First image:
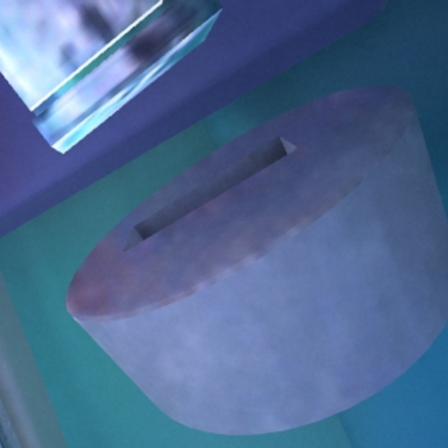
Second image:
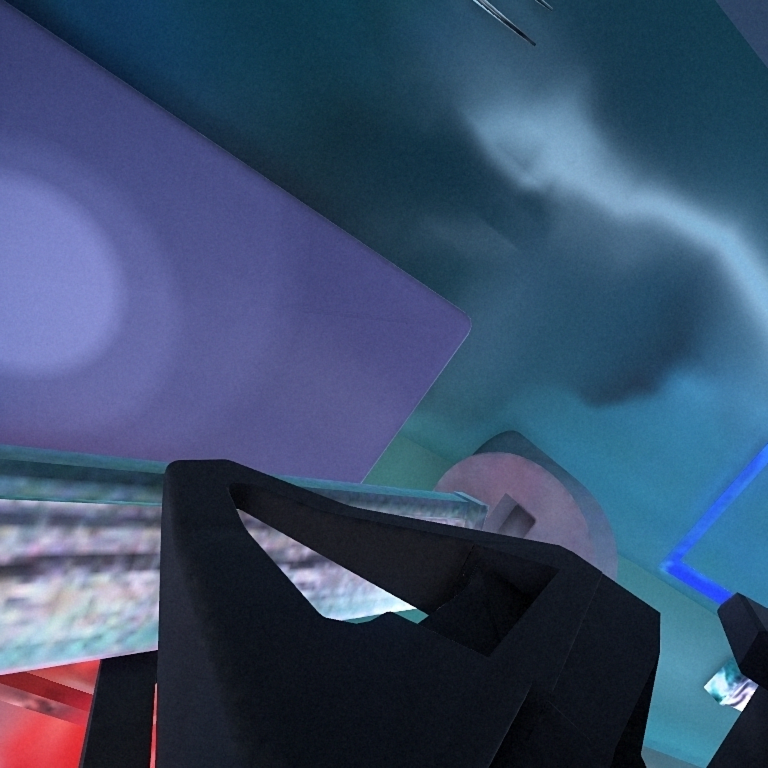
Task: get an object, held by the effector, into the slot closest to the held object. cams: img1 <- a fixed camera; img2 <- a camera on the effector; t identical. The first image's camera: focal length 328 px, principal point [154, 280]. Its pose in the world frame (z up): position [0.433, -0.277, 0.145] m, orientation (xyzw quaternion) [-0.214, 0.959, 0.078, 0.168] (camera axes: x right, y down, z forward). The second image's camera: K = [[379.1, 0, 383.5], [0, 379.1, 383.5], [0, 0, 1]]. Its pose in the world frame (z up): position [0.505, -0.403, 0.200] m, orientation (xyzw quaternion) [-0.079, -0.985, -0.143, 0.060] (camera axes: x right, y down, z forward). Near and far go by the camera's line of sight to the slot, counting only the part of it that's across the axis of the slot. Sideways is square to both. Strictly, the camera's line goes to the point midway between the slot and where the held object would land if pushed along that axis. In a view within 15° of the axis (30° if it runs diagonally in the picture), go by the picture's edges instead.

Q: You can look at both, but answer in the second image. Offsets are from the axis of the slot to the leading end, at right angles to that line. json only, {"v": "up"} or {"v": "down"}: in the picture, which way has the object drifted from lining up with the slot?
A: {"v": "down"}

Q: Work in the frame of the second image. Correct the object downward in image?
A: No

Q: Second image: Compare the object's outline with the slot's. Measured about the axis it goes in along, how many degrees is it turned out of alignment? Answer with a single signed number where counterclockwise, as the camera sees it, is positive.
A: +18 degrees

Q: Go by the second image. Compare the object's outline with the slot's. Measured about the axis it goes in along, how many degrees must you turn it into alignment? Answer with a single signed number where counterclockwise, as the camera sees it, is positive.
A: -18 degrees

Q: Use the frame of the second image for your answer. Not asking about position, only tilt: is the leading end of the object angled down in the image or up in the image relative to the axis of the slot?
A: Down

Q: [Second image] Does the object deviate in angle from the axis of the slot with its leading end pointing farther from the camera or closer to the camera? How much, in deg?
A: 6° closer

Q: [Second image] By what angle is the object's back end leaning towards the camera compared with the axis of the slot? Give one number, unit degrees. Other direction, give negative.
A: -6
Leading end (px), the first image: [133, 89]
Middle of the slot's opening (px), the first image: [200, 194]
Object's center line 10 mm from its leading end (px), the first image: [102, 41]
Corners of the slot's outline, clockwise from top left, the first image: [133, 226], [278, 135], [298, 148], [122, 253]
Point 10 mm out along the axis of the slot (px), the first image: [177, 157]
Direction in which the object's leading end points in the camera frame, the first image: [0.59, 0.76, 0.27]
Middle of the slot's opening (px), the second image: [493, 543]
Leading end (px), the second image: [462, 548]
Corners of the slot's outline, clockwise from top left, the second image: [505, 492], [537, 519], [481, 596], [455, 565]
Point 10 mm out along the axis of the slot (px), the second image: [482, 544]
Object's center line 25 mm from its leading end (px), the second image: [416, 549]
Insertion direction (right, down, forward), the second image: [0.68, 0.25, 0.69]
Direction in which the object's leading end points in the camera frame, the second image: [0.76, 0.25, 0.61]
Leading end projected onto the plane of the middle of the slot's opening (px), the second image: [494, 545]
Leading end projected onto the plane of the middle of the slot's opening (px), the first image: [199, 196]
